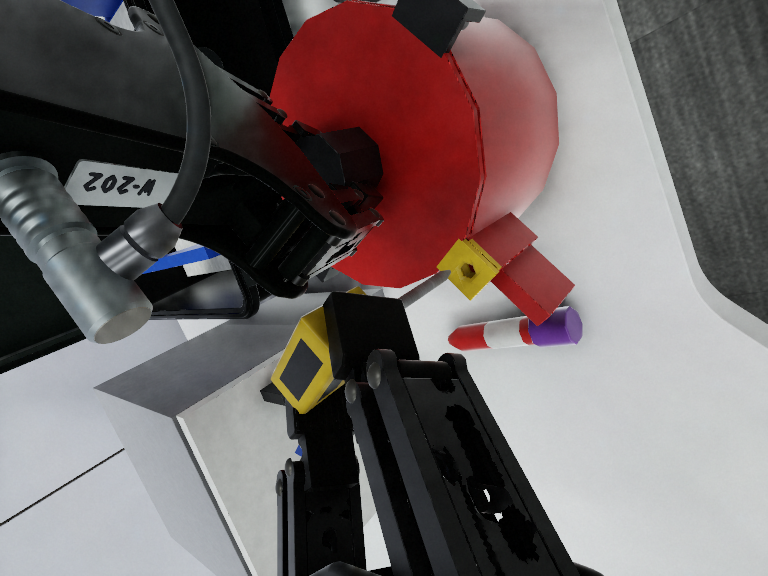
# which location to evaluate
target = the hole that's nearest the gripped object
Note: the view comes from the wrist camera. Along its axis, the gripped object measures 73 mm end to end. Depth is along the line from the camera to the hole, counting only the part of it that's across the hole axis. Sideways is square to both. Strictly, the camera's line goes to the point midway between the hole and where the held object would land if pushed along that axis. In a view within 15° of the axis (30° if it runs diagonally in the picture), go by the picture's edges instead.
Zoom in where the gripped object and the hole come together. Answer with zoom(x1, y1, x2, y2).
zoom(380, 200, 510, 330)
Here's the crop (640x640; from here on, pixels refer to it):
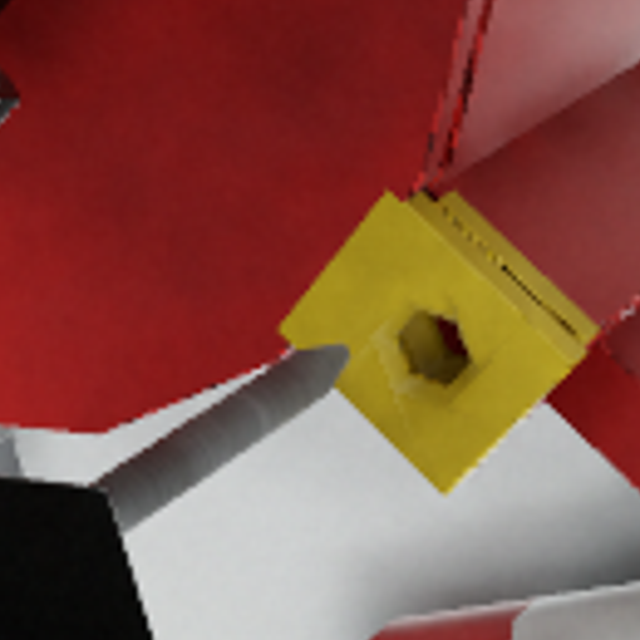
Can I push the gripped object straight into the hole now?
Not yet. Shift the gripped object 4 mm toward the bottom of the picture and 5 mm away from the viewer. Then guide it straight in.
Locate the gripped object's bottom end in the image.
[343, 351]
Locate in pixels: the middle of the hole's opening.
[424, 354]
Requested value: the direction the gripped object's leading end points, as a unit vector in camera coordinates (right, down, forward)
[0.61, -0.36, 0.71]
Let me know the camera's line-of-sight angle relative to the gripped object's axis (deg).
37
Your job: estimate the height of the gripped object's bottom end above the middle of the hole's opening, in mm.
14
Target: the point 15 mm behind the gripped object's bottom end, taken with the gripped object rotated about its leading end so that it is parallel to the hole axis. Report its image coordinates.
[232, 428]
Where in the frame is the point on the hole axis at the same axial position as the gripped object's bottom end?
[333, 421]
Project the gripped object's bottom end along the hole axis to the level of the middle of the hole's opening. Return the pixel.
[435, 287]
